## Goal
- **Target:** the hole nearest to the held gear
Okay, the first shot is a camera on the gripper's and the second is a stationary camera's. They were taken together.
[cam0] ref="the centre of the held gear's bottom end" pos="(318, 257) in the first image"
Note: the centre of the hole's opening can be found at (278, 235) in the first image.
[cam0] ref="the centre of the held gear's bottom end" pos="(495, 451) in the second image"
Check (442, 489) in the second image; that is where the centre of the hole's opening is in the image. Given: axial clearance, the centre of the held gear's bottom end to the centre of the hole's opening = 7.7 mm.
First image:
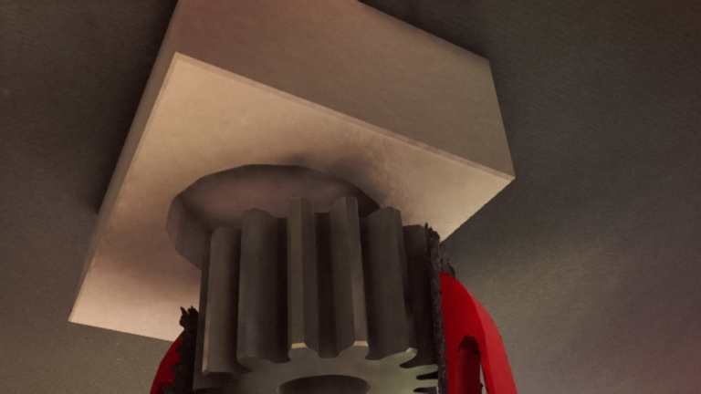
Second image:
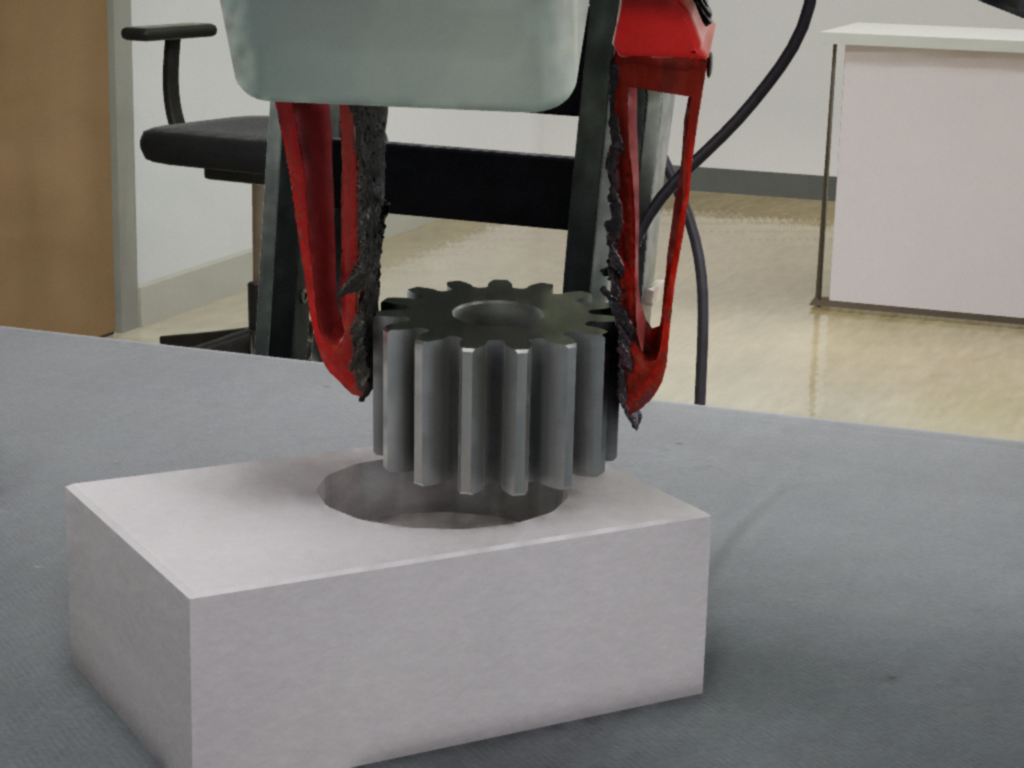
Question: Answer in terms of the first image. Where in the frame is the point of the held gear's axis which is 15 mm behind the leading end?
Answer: (321, 332)
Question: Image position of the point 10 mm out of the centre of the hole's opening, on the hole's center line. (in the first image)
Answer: (275, 278)
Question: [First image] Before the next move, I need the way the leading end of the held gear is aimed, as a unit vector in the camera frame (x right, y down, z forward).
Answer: [-0.06, -0.83, 0.55]
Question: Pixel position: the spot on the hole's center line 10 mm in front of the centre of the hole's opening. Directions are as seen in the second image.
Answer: (443, 435)
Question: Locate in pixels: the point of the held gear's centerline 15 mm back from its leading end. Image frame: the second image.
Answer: (496, 369)
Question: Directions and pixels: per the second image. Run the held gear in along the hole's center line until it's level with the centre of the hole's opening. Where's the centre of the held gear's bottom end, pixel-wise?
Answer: (494, 493)
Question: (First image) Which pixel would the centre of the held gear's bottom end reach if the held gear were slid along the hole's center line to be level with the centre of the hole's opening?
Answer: (319, 223)
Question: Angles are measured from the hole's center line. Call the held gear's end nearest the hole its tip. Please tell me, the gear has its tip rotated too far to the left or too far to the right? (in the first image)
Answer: Too far to the left.
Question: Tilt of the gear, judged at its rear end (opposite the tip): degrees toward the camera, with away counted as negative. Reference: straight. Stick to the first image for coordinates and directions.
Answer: -4°
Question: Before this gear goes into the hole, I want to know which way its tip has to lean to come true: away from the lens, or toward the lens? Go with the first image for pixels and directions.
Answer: Away from the lens
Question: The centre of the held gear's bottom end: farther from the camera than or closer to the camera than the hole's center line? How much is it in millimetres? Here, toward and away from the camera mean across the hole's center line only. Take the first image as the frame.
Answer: 4.6 mm closer
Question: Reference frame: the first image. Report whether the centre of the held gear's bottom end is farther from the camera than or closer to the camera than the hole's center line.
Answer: Closer
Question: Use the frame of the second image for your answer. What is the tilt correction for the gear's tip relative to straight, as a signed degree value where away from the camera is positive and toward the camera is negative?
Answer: -5°
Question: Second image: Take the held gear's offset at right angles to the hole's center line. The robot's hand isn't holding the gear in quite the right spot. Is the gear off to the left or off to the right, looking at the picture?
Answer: It's off to the right.
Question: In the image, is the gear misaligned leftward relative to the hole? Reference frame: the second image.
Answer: No
